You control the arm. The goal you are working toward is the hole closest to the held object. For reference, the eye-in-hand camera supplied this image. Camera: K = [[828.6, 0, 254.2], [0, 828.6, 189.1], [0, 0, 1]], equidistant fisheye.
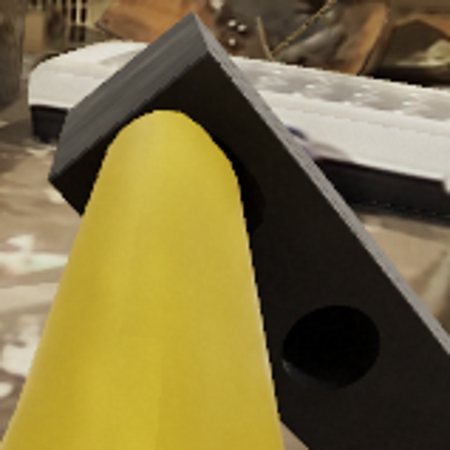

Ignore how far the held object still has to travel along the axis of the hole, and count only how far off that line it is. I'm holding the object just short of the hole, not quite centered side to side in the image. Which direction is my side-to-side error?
Leftward.
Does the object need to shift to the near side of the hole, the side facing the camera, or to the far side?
far
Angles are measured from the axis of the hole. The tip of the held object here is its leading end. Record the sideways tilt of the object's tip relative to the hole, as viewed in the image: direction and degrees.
Right, 4°
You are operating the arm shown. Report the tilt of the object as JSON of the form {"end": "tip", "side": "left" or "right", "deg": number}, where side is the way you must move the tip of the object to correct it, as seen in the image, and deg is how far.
{"end": "tip", "side": "left", "deg": 4}
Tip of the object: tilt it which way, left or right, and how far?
4° to the left
